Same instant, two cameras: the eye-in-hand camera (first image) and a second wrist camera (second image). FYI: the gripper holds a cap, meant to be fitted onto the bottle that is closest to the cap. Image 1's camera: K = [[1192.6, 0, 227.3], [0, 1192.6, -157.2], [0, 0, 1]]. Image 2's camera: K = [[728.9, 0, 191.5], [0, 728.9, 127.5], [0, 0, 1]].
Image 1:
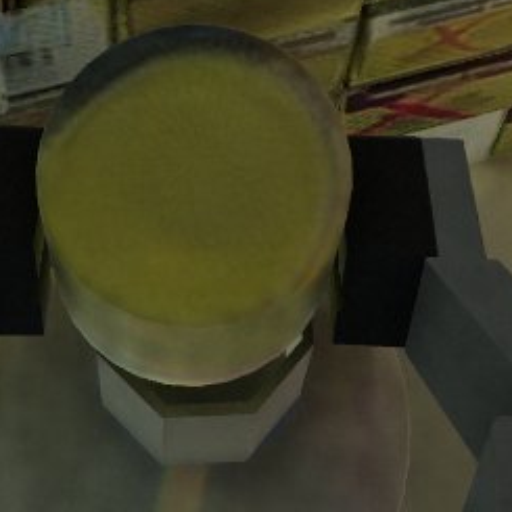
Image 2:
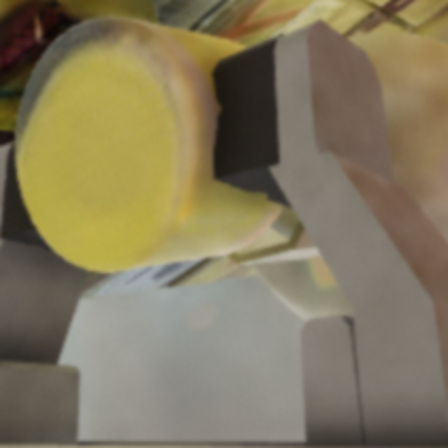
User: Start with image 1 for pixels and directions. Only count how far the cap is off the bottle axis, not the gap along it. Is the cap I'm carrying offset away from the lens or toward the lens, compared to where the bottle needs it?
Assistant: It's offset away from the lens.
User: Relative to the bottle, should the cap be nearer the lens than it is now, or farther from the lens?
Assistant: Nearer
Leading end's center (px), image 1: (192, 240)
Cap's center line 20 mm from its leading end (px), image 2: (118, 143)
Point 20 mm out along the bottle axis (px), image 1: (208, 237)
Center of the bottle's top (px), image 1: (203, 302)
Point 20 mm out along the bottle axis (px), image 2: (166, 170)
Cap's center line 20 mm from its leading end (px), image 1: (193, 176)
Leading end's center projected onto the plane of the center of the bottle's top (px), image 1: (191, 263)
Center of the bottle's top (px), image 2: (247, 176)
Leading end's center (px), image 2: (207, 146)
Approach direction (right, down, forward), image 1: [-0.04, 0.66, 0.75]
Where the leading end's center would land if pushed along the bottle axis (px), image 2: (234, 150)
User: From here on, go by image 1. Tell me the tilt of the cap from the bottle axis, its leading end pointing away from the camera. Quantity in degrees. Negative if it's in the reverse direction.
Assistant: 3
